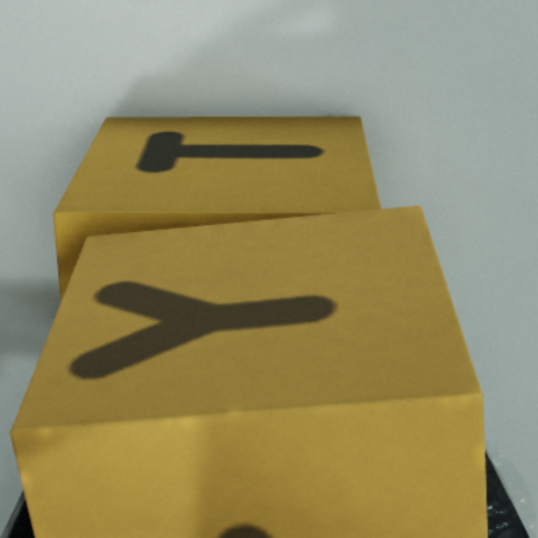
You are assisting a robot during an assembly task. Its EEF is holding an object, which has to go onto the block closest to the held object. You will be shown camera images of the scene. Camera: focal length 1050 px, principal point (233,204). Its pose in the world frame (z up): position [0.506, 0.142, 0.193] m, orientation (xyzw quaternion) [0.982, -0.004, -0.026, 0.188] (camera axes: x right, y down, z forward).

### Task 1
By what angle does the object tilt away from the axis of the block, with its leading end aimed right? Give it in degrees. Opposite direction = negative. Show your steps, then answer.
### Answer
Leading end at (269,364)
30 mm back along its center line: (268,488)
If it were straight, that would be at (265,483)
The difference has a component of 3.4 px right
At about 7.78 px/mm, that's 3.4 / 7.78 = 0.4 mm
Its rear end leans asin(0.4 / 30) = 1° that way, so its leading end points left
=> -1
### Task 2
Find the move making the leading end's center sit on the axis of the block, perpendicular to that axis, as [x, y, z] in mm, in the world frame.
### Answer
[-7.8, -0.1, 0.0]
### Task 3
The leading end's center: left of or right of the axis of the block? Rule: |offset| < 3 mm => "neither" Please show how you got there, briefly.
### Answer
Leading end at (269,364), block at (220,358)
Gap along the axis ≈ 2.0 mm
Pushed straight on, it lands at (269,358)
Its miss has a component of 49.3 px right
Scale that way ≈ 6.37 px/mm
Offset = 49.3 / 6.37 = 7.7 mm
=> right
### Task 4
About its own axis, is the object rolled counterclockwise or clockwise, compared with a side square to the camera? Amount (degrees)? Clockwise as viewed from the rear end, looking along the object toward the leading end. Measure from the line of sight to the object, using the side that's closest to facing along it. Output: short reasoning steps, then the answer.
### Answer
Across its leading end, its midline runs from (112,377) to (429,351)
Square to the camera, that would run from (111,362) to (429,367)
So it's rolled about 6° counterclockwise
=> 6° counterclockwise
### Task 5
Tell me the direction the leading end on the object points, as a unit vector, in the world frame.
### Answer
[-0.01, 0.02, -1.00]
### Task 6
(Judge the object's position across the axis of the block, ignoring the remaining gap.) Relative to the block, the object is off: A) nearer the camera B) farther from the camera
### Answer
A
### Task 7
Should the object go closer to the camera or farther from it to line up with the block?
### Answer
Farther
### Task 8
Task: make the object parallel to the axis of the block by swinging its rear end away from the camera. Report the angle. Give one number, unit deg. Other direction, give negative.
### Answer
-1
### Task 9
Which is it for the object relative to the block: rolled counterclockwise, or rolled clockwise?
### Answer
counterclockwise
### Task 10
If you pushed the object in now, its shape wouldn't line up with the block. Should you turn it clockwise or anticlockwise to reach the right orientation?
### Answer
Turn it clockwise.
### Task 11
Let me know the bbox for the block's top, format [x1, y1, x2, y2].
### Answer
[50, 211, 384, 491]
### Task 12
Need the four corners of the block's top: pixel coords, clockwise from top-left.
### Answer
(50,211), (384,211), (374,491), (75,486)
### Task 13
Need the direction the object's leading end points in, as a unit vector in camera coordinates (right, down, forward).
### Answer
[0.04, -0.39, 0.92]
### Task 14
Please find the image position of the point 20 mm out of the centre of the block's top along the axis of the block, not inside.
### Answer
(211,430)
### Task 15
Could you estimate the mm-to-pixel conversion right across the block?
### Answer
6.4
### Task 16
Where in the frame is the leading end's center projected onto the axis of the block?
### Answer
(219,364)
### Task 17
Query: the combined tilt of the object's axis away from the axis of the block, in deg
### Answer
2
